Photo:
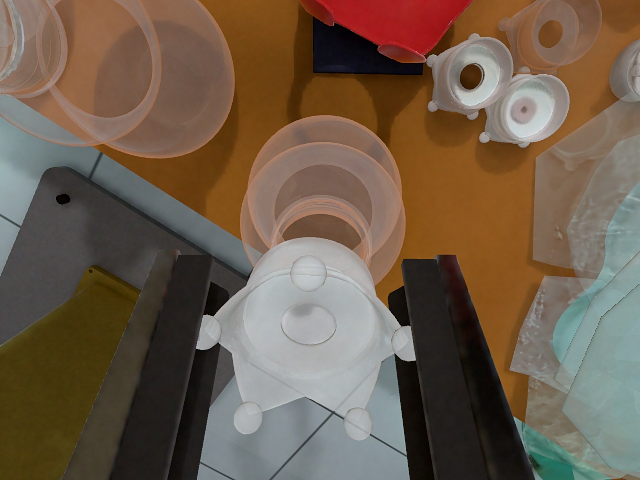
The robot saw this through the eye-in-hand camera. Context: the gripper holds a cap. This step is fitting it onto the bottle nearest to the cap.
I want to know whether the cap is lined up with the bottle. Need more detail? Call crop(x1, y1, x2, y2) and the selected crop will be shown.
crop(170, 160, 460, 450)
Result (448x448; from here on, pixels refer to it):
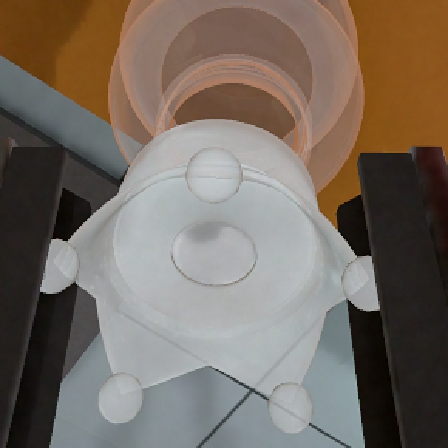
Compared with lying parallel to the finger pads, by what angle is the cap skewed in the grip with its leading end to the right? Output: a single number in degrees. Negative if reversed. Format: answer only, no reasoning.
2
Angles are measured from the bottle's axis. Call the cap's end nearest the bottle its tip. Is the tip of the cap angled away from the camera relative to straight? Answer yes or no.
no
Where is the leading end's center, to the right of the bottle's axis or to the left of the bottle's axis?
Left
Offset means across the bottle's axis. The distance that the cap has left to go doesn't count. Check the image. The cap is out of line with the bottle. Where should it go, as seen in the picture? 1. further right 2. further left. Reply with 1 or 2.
1
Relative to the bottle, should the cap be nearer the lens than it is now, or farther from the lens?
Nearer
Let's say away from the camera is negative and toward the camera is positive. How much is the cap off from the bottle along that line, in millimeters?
-4.0 mm
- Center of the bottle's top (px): (231, 149)
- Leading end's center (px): (218, 207)
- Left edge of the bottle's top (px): (153, 142)
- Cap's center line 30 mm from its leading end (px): (208, 321)
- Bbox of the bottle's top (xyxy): [153, 75, 309, 217]
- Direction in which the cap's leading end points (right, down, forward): [0.03, -0.41, 0.91]
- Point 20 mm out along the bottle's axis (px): (228, 186)
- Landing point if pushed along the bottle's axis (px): (222, 164)
